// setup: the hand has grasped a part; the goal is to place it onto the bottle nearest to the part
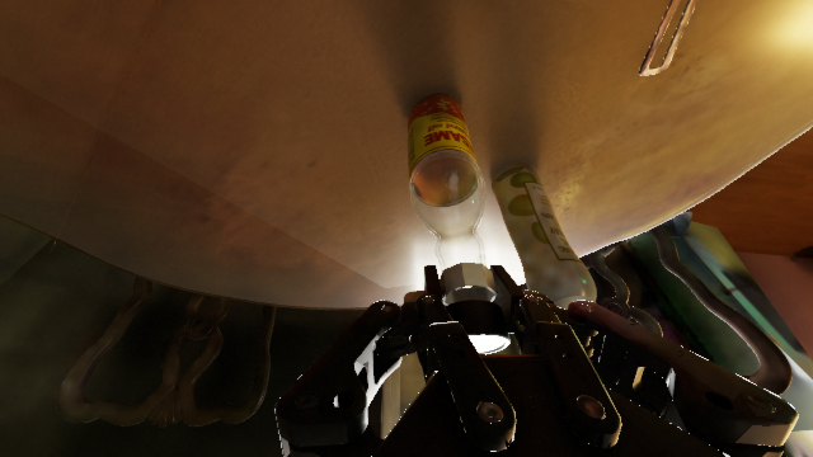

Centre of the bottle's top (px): (469, 298)
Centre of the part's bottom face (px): (468, 313)
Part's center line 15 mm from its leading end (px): (473, 342)
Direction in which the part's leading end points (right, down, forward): [-0.02, -0.76, 0.65]
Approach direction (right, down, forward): [-0.02, -0.75, 0.66]
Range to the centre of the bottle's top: 15.6 cm
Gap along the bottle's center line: 6.7 mm
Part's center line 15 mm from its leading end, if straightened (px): (473, 342)
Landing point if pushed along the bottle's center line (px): (466, 301)

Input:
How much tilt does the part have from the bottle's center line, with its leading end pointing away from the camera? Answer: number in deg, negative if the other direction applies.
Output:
-1

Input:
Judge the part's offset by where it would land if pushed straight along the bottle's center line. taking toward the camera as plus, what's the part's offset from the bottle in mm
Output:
-3.7 mm

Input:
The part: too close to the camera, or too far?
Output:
Too far
